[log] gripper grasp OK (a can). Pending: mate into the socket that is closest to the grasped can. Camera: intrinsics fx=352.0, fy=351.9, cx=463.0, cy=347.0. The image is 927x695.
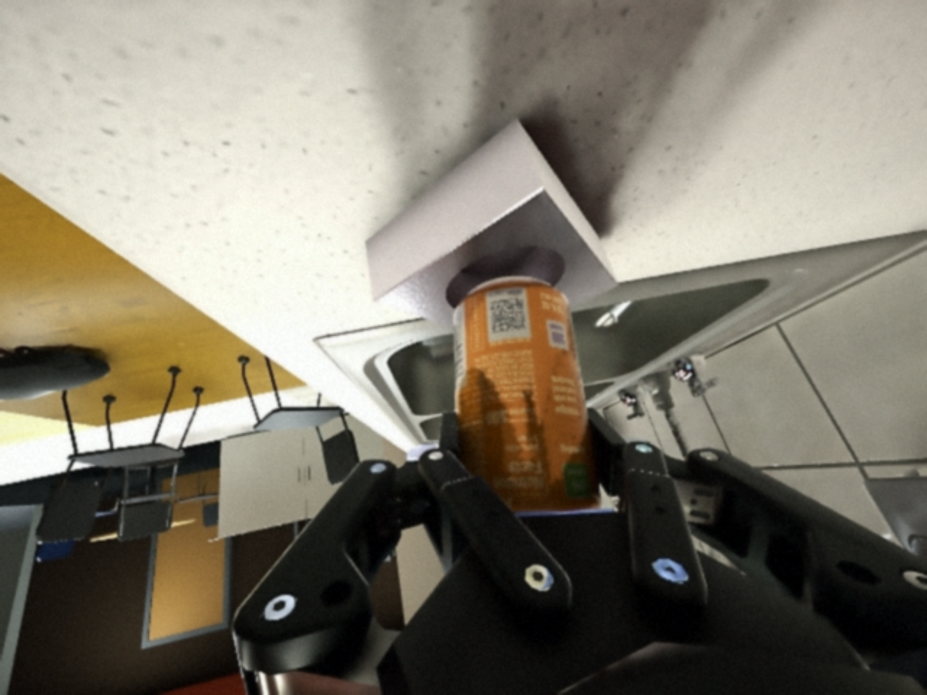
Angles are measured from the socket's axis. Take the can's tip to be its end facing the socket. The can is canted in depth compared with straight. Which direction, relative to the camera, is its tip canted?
Away from the camera
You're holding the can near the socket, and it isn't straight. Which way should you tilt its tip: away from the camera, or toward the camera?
toward
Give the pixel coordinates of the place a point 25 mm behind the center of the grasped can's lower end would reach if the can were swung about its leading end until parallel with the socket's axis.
(522, 345)
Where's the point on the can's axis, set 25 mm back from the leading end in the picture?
(513, 346)
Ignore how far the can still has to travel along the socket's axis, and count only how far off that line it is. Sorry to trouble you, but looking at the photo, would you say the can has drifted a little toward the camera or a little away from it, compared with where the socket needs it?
away
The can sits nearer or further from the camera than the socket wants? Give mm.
Further, 4.5 mm.
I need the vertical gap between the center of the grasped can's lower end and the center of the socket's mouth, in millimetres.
6.8 mm
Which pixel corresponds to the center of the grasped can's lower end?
(509, 300)
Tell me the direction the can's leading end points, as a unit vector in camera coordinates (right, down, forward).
[-0.03, -0.93, 0.37]
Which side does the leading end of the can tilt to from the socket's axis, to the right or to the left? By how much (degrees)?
Right, 9.5°
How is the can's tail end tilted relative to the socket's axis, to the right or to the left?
Left
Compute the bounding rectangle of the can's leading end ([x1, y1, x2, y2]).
[463, 274, 556, 321]
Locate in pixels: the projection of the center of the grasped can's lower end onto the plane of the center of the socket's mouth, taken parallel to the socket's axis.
(506, 289)
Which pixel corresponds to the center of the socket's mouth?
(505, 285)
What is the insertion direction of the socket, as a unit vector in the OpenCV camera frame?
[-0.21, -0.91, 0.35]
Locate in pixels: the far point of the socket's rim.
(512, 309)
